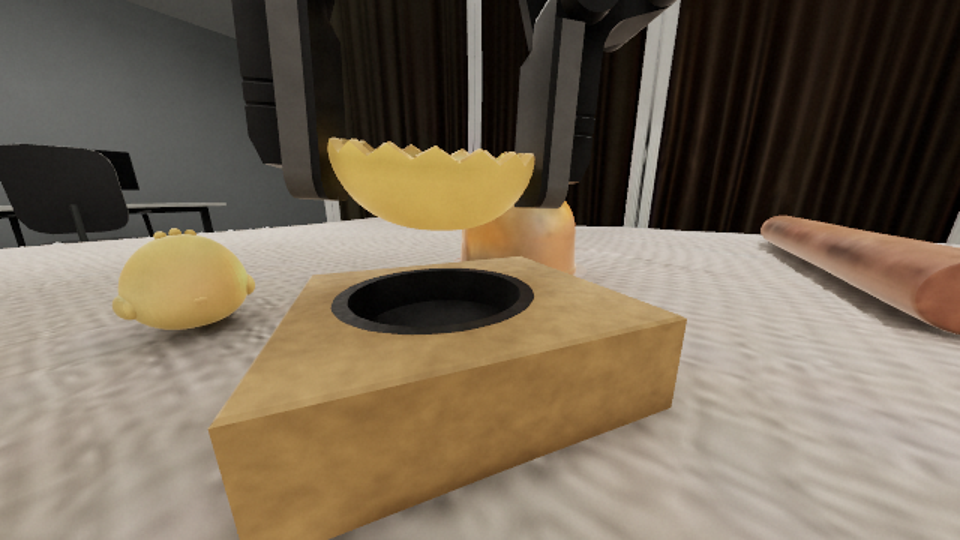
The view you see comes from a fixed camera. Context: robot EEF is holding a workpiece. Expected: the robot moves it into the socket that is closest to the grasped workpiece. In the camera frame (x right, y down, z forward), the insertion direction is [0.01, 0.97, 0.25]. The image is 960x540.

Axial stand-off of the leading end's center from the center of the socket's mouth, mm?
18.8 mm
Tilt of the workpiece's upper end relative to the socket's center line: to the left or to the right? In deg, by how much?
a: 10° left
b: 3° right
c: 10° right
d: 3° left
b
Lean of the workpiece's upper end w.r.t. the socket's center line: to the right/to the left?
right
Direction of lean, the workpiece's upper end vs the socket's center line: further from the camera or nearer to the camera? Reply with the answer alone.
nearer
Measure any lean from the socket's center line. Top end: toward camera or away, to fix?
away
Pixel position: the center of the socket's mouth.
[437, 290]
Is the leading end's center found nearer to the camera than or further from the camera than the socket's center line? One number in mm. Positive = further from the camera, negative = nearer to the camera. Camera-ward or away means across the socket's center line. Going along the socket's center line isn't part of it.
0.7
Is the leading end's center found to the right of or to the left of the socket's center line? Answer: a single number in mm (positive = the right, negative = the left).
0.5
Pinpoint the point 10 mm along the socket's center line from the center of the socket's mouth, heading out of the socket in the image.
[435, 255]
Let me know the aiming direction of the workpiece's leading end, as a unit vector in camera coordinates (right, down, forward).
[-0.07, 0.92, 0.38]
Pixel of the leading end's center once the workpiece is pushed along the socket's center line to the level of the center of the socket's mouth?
[438, 289]
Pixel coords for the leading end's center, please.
[435, 222]
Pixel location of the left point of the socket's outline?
[350, 295]
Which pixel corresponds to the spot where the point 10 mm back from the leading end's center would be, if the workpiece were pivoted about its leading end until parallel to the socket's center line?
[434, 183]
